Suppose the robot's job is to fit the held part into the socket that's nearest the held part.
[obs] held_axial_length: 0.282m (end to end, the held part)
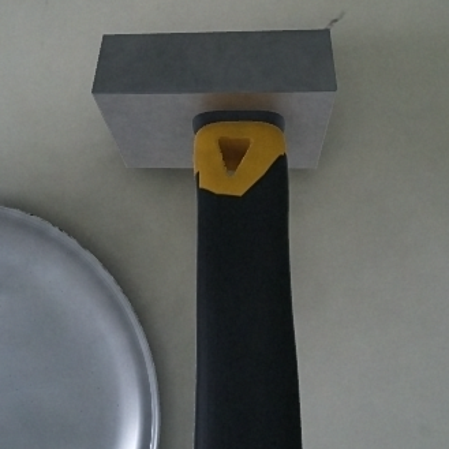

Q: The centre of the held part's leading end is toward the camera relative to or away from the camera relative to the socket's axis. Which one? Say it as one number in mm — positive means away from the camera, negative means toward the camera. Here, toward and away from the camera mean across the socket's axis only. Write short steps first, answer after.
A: Leading end at (238, 132), socket at (238, 128)
Gap along the axis ≈ 2.2 mm
Pushed straight in, it lands at (239, 127)
Its miss has a component of 0.3 px toward the camera
Scale that way ≈ 1.34 px/mm
Offset = 0.3 / 1.34 = 0.2 mm
Final answer: -0.2
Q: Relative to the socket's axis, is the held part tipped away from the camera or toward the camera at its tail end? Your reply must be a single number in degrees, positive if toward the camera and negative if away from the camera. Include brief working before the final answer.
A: If it were straight, the held part would be seen about 59° from end-on
It's seen about 54° from end-on
Its tail end leans 59 - 54 = 5° toward the camera, so its leading end points away from the camera
Final answer: 5
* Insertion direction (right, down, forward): [0.05, -0.85, 0.52]
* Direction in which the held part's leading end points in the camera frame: [0.04, -0.81, 0.59]
